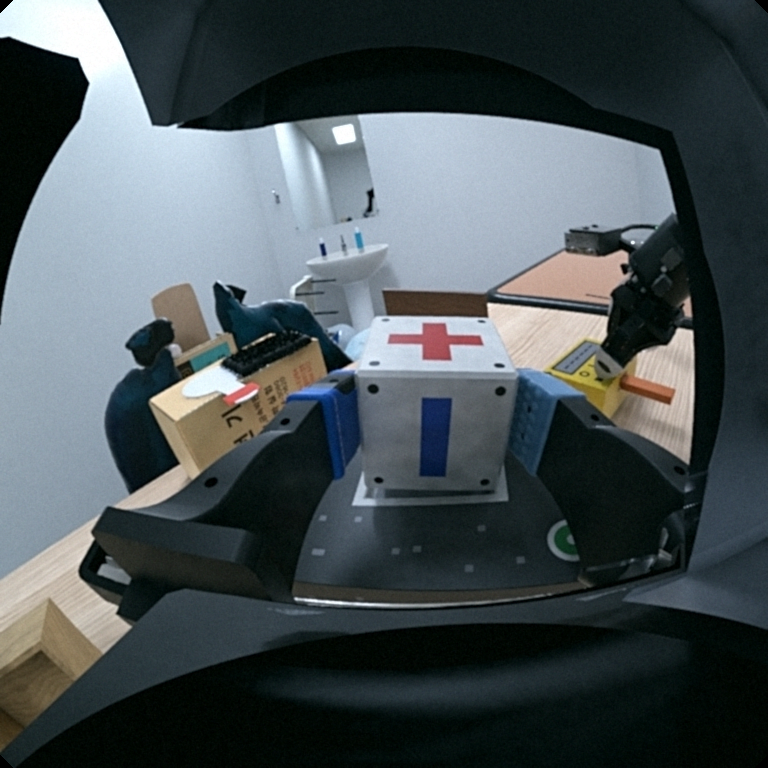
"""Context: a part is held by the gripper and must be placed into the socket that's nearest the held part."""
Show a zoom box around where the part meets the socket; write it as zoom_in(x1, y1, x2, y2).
zoom_in(270, 250, 600, 580)
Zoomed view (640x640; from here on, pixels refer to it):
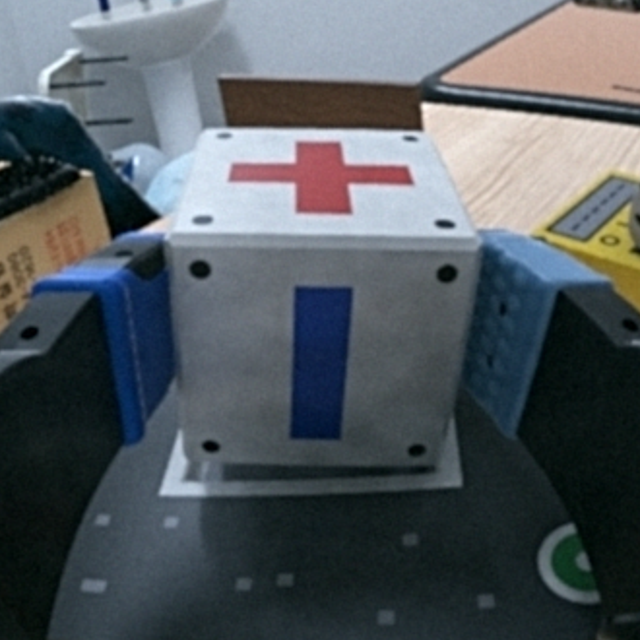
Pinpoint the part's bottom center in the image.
(312, 386)
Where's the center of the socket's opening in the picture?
(316, 396)
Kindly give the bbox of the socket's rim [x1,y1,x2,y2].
[182, 323, 439, 480]
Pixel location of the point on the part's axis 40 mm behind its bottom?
(319, 214)
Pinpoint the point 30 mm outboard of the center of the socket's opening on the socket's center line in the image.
(298, 278)
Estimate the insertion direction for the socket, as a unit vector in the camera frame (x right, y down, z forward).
[0.18, 0.87, 0.46]
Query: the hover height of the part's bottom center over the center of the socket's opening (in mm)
6 mm
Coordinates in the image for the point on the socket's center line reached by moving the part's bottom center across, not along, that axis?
(313, 374)
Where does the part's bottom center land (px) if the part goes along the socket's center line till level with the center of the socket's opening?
(315, 408)
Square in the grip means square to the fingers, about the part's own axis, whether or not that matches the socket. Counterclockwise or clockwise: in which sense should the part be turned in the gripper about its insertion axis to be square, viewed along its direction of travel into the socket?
Counterclockwise
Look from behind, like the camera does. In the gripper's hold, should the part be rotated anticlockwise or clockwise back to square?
It should be rotated anticlockwise by 3 degrees.
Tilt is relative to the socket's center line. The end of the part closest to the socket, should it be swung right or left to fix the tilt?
It should be swung right.
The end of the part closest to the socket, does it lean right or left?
It leans left.
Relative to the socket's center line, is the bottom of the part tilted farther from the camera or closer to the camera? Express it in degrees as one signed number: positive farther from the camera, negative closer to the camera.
2
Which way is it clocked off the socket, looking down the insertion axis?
Counterclockwise
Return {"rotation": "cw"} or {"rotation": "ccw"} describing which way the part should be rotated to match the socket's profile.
{"rotation": "cw"}
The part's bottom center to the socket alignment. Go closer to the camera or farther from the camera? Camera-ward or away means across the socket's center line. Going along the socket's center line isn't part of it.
Farther
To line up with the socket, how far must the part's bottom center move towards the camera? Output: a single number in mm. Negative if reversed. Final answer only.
-4
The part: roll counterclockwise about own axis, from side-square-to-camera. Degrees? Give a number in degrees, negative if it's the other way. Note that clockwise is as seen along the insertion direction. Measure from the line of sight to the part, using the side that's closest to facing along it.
2
